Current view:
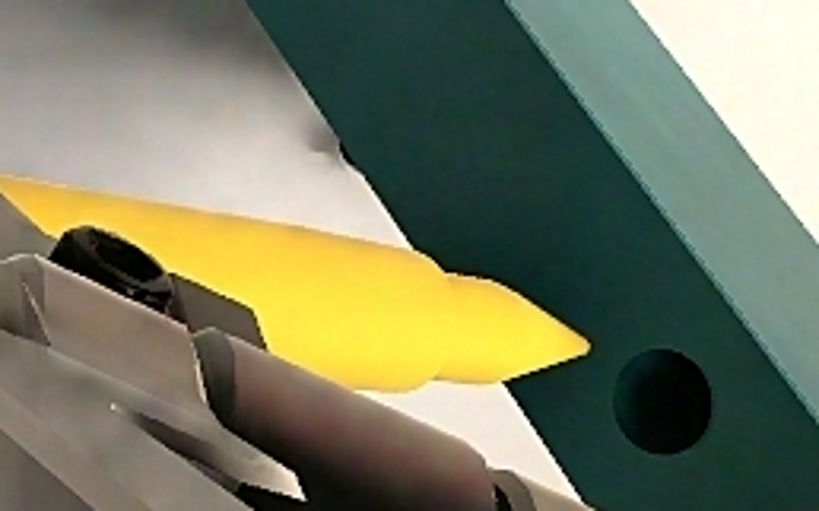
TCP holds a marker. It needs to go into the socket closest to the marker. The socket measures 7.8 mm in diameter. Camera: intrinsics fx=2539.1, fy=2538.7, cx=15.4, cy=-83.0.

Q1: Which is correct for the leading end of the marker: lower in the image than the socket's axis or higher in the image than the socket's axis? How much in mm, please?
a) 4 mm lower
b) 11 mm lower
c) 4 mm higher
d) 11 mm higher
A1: c
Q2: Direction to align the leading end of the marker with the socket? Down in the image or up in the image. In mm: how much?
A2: 4 mm down
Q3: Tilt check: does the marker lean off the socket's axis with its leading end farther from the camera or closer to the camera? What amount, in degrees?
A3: 11 degrees closer
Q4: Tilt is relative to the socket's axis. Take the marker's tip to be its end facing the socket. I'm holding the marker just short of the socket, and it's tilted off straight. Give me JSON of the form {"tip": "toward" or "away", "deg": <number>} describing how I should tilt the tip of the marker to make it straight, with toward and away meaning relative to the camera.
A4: {"tip": "away", "deg": 11}
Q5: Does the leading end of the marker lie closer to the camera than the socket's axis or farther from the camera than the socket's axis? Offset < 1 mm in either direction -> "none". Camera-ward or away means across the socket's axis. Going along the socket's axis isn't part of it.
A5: Farther
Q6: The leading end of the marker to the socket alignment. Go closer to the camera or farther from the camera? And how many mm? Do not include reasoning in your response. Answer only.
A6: 5 mm closer
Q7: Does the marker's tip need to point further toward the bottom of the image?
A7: No
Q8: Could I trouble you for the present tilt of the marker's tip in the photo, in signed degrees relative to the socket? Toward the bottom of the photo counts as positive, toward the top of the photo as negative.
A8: +2°
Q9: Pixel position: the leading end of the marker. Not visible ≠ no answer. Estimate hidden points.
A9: [586, 347]
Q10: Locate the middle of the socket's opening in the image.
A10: [661, 401]
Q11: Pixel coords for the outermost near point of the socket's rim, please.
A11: [711, 405]
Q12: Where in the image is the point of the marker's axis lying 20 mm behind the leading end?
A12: [417, 323]
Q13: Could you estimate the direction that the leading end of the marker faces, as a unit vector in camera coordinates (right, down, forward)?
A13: [0.74, 0.19, 0.65]
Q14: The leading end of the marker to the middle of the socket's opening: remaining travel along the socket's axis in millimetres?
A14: 2 mm
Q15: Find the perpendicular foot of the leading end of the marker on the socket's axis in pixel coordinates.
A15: [648, 401]
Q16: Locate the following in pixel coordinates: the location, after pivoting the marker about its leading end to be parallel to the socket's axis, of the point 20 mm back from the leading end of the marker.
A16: [462, 337]
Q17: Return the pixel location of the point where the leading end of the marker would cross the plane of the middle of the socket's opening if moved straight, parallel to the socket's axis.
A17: [600, 348]
